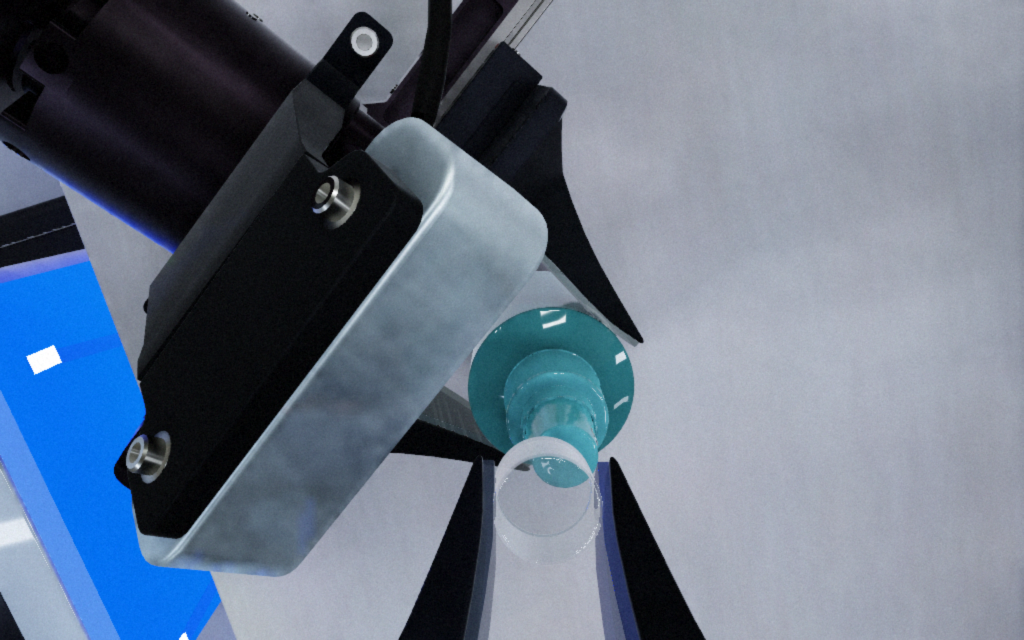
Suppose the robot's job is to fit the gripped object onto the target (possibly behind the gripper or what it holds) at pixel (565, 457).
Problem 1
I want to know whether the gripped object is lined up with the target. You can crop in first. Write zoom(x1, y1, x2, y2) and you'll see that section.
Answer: zoom(390, 350, 680, 640)
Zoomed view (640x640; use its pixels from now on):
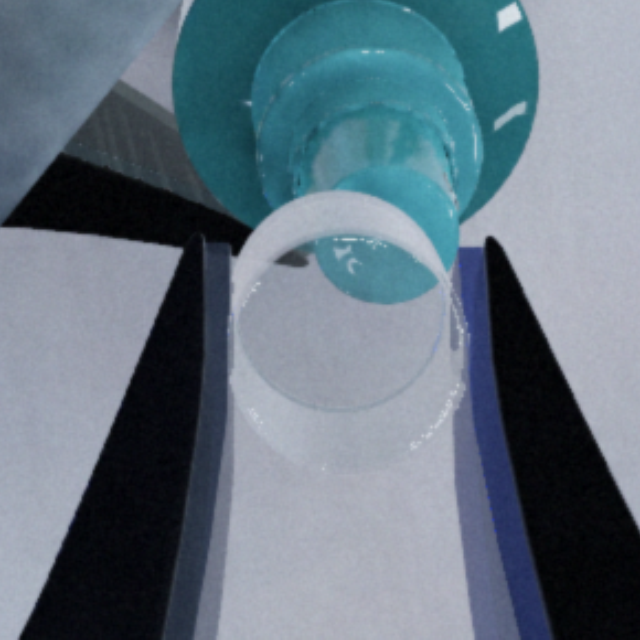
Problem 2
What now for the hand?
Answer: Swing the gripped object's back end 17° away from the camera, pivoting on its leading end. Move the gripped object 0.005 m right and 0.003 m toward the camera. Then guide it straight on.
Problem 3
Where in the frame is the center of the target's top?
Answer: (386,238)
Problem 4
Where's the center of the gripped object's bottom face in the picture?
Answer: (338,300)
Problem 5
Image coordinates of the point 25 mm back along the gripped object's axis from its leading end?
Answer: (348,353)
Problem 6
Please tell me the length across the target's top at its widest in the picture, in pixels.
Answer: 149 px
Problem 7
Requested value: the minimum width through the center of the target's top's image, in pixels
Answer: 138 px
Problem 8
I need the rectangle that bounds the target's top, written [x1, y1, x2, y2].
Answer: [312, 167, 460, 307]
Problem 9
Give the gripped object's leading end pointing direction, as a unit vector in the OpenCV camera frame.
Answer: [0.01, 0.06, 1.00]
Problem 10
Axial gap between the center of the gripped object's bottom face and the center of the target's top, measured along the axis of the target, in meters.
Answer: 0.006 m
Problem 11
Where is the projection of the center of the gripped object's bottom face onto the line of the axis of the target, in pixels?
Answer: (391,265)
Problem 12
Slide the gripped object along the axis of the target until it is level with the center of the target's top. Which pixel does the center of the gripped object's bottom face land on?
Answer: (335,272)
